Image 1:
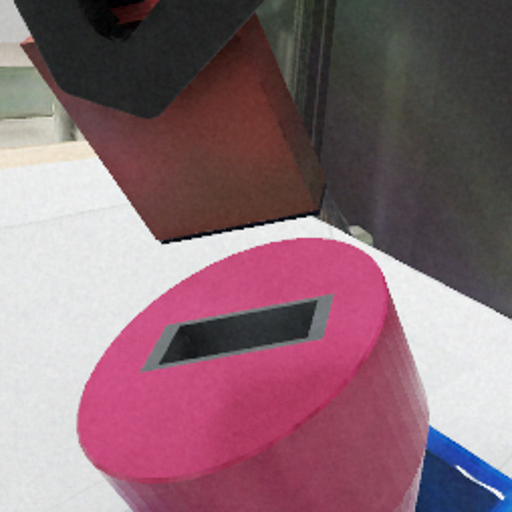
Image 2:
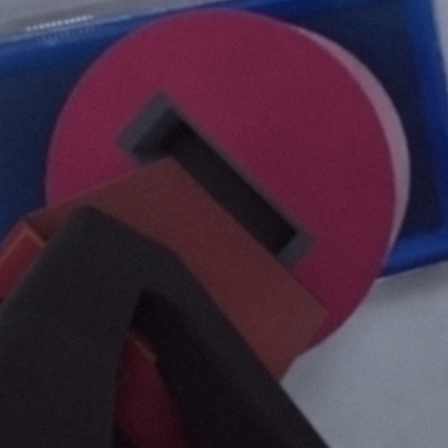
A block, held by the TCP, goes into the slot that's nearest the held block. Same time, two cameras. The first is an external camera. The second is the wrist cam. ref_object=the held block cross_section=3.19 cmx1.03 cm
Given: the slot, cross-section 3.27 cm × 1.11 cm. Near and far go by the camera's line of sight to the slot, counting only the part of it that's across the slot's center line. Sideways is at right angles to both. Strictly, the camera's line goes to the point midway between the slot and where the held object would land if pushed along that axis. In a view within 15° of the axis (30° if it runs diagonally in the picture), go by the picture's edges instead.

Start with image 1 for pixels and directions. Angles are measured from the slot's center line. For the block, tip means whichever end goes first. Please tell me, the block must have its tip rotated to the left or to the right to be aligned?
To the left.

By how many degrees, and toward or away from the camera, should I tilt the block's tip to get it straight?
5 degrees, toward the camera.

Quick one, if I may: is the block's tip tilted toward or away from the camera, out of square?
Away

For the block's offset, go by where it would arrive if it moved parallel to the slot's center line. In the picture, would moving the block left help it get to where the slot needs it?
Yes

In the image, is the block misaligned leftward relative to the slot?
No
